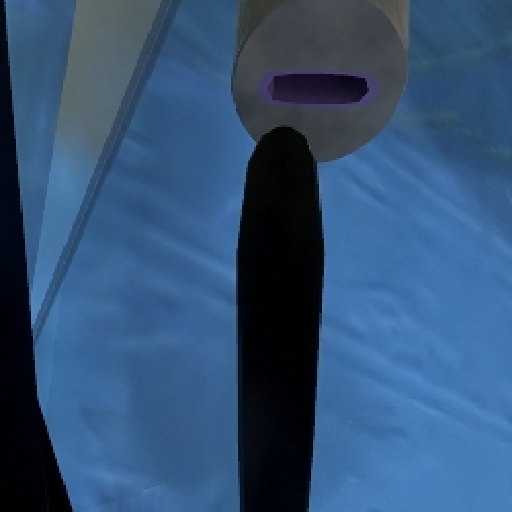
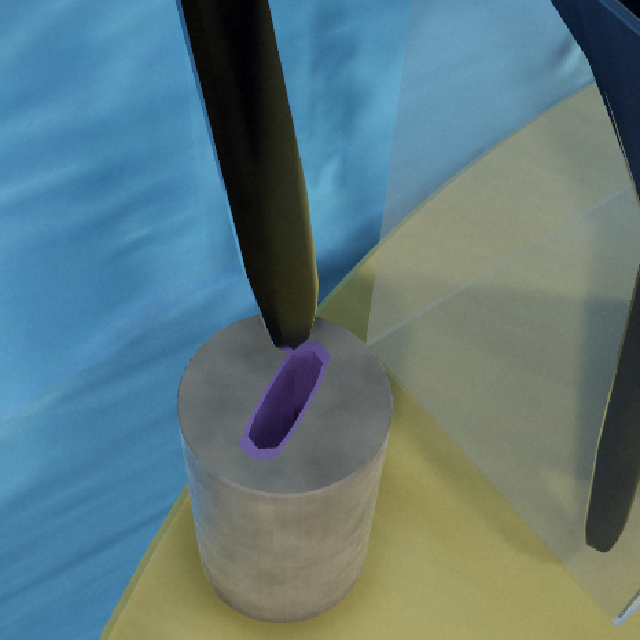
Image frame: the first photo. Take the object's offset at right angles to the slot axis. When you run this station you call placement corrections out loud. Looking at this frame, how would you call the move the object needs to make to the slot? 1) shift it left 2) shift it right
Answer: 2
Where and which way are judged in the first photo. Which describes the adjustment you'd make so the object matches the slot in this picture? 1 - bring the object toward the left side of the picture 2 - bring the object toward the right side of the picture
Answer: 2
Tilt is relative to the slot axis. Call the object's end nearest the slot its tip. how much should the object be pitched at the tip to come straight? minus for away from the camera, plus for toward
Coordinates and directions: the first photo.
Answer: -8°
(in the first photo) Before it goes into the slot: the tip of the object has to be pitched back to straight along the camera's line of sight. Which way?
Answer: Away from the lens
